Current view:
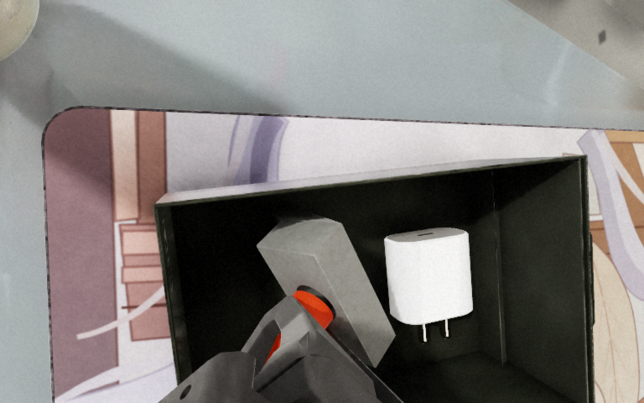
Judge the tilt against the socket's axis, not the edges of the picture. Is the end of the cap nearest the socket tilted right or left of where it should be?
left
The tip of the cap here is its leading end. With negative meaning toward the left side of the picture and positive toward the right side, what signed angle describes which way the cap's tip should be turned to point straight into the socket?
+4°
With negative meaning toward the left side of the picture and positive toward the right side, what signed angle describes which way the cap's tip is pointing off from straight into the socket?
-4°
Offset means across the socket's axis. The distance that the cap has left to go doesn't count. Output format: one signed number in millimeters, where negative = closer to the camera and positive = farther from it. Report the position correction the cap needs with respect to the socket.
-2.7
